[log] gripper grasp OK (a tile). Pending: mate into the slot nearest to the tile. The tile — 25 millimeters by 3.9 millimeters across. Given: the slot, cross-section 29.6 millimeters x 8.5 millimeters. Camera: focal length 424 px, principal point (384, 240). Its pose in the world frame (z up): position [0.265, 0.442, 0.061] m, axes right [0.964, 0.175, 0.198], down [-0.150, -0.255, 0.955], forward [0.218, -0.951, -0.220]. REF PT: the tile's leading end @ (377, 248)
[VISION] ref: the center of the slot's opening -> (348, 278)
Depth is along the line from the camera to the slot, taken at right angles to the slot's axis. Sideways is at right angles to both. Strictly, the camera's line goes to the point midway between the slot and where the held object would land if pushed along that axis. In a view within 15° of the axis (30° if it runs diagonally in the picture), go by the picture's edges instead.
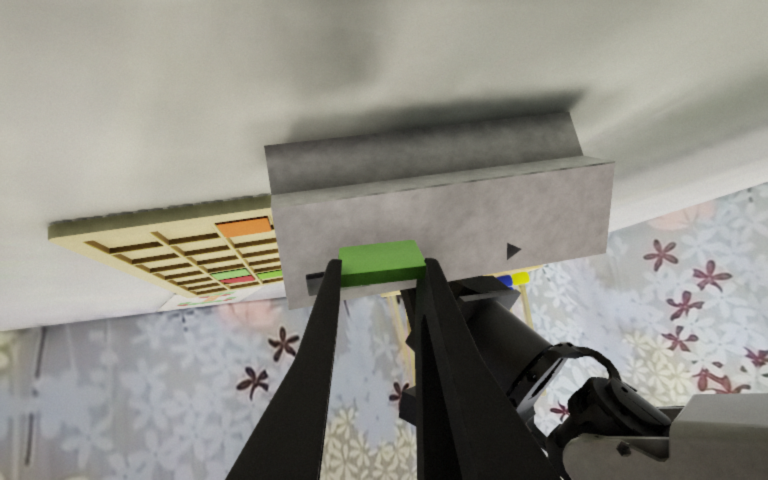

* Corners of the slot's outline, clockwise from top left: (305, 274), (387, 261), (388, 282), (308, 296)

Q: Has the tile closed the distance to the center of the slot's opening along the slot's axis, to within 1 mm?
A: No

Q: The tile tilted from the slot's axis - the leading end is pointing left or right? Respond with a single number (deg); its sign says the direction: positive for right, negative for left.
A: 7

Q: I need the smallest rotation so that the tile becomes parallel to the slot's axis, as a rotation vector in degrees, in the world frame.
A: [2, 5, -7]

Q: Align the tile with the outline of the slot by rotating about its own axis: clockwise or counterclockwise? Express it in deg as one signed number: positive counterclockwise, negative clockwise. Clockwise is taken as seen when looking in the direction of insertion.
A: 0
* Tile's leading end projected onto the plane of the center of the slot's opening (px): (370, 238)

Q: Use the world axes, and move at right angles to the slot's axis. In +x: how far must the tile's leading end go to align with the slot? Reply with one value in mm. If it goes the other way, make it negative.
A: -9.4

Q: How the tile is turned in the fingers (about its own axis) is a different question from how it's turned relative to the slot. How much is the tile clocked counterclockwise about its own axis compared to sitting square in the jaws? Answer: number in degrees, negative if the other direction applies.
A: 10
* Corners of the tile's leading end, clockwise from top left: (338, 247), (414, 239), (415, 250), (340, 258)
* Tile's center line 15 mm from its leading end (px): (380, 264)
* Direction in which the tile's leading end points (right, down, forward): [-0.08, -0.29, 0.95]
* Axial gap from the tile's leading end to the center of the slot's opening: 11.2 mm

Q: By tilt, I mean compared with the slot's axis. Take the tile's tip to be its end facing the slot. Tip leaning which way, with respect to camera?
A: Away from the camera.

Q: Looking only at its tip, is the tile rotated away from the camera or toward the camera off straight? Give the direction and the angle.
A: Away from the camera, 5°

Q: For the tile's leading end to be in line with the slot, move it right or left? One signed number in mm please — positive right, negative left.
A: -13.6

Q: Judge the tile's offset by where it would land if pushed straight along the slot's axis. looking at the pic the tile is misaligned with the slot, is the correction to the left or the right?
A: to the left

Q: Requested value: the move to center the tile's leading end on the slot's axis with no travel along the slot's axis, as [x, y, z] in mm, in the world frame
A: [-9.4, -7.7, 11.6]
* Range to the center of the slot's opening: 15.4 cm

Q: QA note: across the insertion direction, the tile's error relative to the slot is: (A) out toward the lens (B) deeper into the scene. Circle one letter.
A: A

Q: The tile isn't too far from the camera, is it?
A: No, it isn't.
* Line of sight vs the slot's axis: 25°
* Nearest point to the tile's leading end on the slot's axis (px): (353, 291)
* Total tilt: 9°
